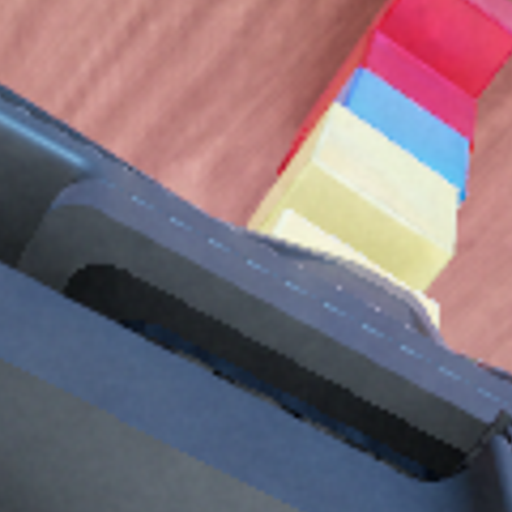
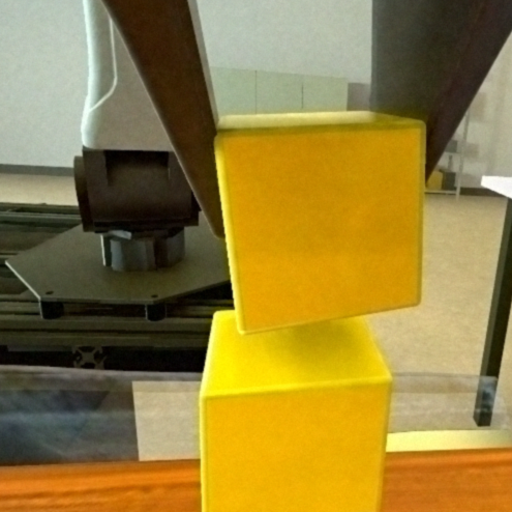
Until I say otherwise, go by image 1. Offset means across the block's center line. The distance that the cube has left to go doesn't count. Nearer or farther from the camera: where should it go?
nearer

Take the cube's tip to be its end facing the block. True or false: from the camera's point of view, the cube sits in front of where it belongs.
False

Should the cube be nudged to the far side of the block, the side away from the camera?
No

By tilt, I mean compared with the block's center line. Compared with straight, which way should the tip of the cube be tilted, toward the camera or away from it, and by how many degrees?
Toward the camera, 6°

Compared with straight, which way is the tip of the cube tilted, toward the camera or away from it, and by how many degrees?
Away from the camera, 6°

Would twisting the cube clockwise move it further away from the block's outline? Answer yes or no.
No

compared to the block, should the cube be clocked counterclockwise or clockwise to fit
clockwise

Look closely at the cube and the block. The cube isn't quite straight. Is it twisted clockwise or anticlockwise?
anticlockwise
